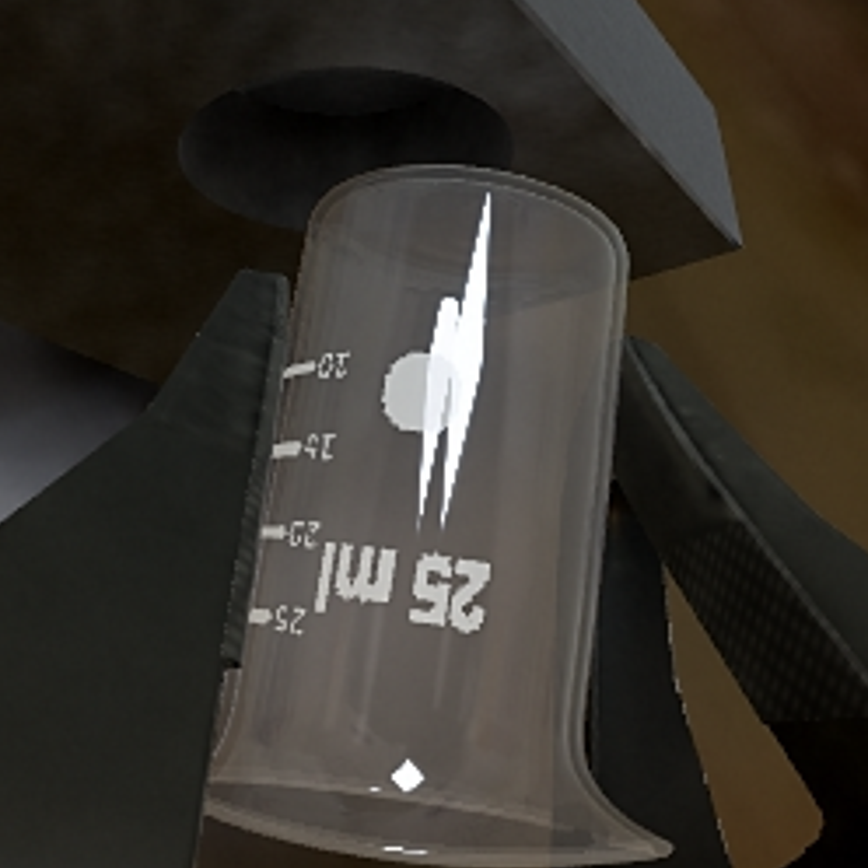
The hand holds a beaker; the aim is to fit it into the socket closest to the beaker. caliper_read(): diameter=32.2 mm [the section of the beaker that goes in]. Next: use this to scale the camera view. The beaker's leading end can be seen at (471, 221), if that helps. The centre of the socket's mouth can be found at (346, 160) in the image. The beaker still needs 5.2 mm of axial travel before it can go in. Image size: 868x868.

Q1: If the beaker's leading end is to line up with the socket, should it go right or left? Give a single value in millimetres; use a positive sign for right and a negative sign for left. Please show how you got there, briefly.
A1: Leading end at (471, 221), socket at (346, 160)
Gap along the axis ≈ 5.2 mm
Pushed straight in, it lands at (468, 176)
Its miss has a component of 121.1 px right
Scale that way ≈ 9.84 px/mm
Offset = 121.1 / 9.84 = 12.3 mm
Answer: -12.3

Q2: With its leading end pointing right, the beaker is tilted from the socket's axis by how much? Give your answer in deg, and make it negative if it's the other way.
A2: 11

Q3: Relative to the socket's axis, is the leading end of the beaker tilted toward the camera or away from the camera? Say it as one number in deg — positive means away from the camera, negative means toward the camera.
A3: -4

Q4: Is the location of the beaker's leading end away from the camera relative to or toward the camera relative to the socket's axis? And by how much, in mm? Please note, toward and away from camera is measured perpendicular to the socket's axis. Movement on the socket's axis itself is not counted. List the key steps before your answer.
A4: Leading end at (471, 221), socket at (346, 160)
Gap along the axis ≈ 5.2 mm
Pushed straight in, it lands at (468, 176)
Its miss has a component of 21.5 px away from the camera
Scale that way ≈ 4.69 px/mm
Offset = 21.5 / 4.69 = 4.6 mm
Answer: away, 4.6 mm

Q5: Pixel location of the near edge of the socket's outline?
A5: (333, 67)

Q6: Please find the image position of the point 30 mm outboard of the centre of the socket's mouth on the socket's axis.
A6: (352, 454)

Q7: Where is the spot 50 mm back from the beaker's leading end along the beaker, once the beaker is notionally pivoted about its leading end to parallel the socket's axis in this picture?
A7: (509, 729)
